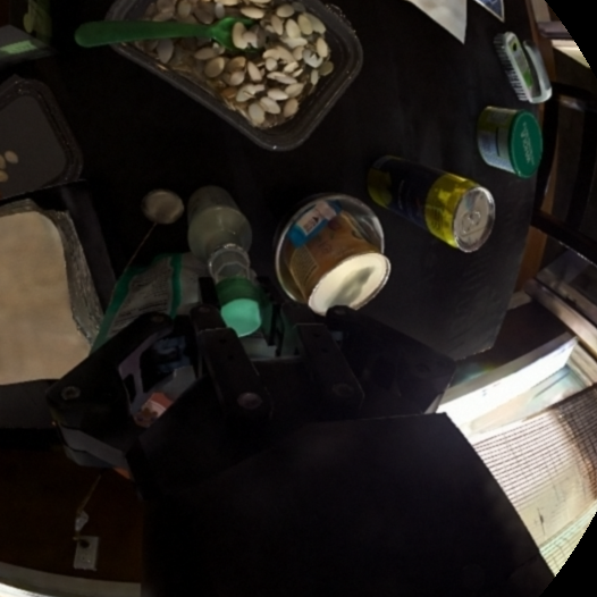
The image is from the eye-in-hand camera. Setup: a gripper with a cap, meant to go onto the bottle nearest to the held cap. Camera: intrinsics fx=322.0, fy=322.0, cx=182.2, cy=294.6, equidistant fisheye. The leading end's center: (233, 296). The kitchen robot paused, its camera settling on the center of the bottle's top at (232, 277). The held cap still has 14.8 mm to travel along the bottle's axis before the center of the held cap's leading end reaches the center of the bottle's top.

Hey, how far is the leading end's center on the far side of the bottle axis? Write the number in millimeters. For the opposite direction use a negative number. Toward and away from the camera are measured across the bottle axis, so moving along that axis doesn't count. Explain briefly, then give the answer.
Leading end at (233, 296), bottle at (232, 277)
Gap along the axis ≈ 14.8 mm
Pushed straight on, it lands at (230, 283)
Its miss has a component of 4.3 px away from the camera
Scale that way ≈ 1.57 px/mm
Offset = 4.3 / 1.57 = 2.7 mm
Answer: 2.7
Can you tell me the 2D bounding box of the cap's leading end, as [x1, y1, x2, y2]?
[210, 275, 256, 314]
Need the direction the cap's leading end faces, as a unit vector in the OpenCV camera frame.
[-0.03, -0.56, 0.83]
